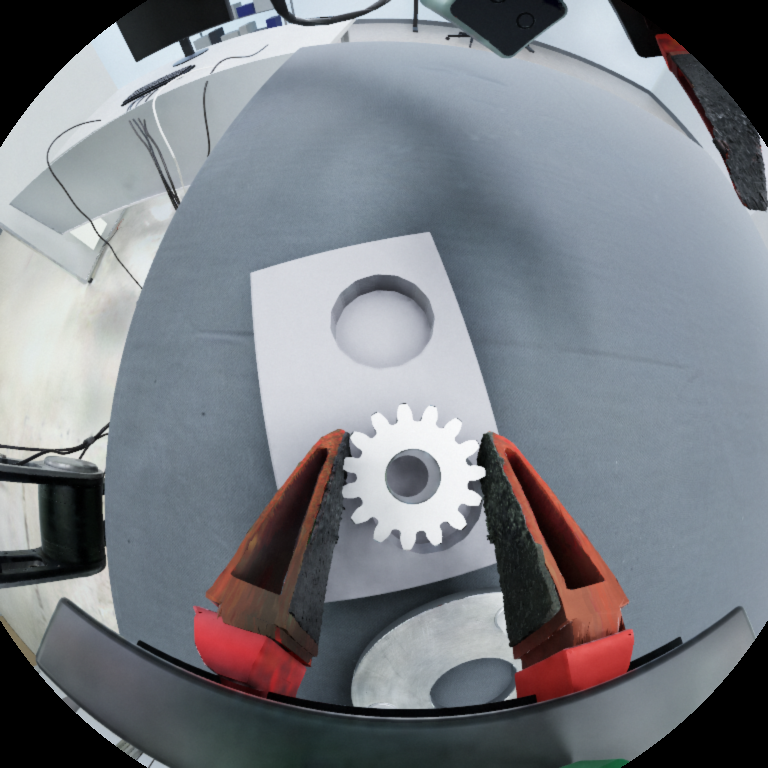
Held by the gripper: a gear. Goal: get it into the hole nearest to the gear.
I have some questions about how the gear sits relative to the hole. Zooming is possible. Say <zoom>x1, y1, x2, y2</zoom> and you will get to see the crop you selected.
<zoom>290, 320, 540, 570</zoom>
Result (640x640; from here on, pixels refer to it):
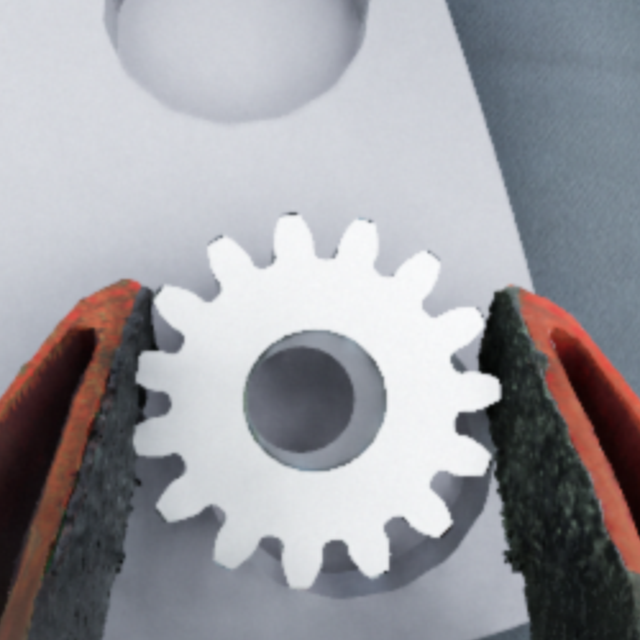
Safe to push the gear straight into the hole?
No. Tilt the gear's rear end 4 deg toward the bottom of the picture, pivoting on its leading end. Shift the gear 8.7 mm to the right and 10.3 mm toward the bottom of the picture. Then push it straight in.
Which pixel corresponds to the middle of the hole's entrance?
(352, 458)
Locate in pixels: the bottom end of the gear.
(300, 399)
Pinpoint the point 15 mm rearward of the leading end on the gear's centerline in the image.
(308, 400)
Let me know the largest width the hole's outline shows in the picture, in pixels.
293 px
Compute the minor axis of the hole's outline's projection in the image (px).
281 px
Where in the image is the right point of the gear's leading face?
(449, 394)
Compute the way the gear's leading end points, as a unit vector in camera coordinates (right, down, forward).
[0.01, 0.29, 0.96]
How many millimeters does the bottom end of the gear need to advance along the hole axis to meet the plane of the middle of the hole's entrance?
Unclear when looking along the axis: roughly 5 to 18 mm. A look from the side would settle it.
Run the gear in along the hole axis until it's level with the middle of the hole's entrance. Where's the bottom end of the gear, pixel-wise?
(296, 394)
